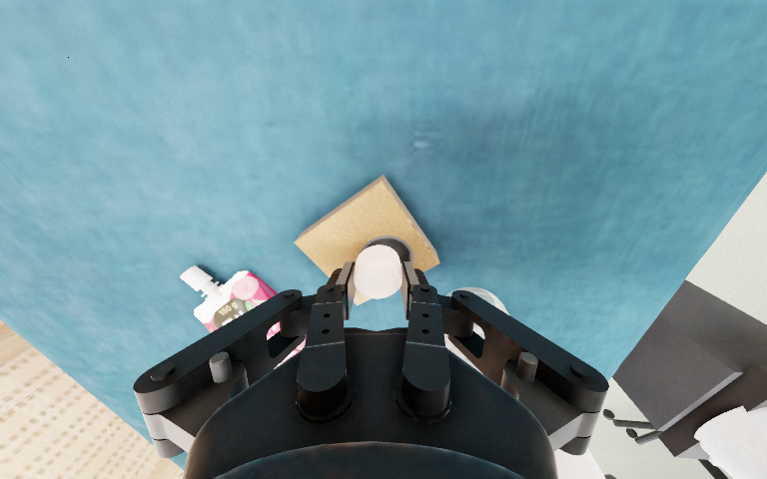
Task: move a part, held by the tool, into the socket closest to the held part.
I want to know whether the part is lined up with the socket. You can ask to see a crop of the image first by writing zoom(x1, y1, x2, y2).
zoom(330, 180, 450, 300)
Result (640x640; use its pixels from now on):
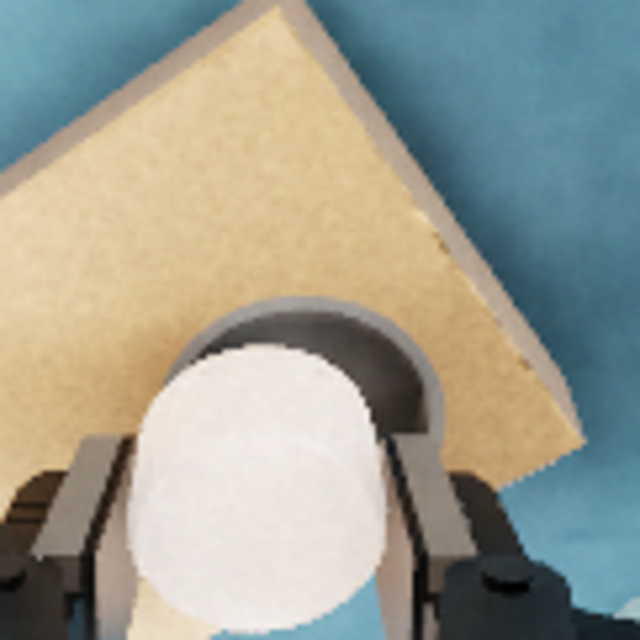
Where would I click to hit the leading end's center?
(256, 444)
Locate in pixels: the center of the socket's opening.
(301, 421)
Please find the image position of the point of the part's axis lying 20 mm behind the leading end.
(256, 538)
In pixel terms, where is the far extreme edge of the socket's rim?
(291, 524)
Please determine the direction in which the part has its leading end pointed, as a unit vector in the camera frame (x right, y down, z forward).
[-0.02, -0.48, 0.87]
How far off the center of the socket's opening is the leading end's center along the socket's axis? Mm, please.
9.9 mm
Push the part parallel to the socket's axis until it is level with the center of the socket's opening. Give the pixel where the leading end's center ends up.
(261, 405)
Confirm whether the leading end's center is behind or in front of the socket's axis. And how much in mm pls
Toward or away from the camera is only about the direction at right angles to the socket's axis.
in front, 2.3 mm
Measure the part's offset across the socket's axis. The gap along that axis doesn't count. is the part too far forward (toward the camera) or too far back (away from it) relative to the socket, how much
too far forward, 2.3 mm
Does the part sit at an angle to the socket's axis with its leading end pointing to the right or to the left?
left
